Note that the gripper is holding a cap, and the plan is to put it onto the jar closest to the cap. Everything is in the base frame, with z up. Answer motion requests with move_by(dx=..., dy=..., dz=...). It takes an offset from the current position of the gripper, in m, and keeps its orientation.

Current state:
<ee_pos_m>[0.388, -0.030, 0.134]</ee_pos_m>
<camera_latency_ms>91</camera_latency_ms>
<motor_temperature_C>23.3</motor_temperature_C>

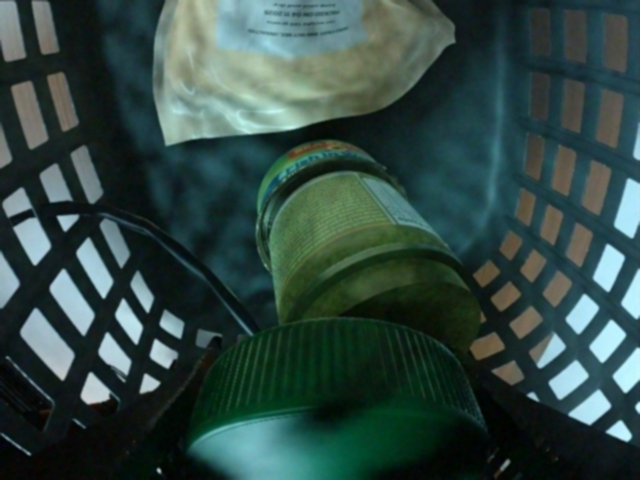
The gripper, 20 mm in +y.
move_by(dx=0.000, dy=0.020, dz=0.000)
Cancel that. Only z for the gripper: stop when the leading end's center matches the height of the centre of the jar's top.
move_by(dx=0.000, dy=0.000, dz=-0.018)
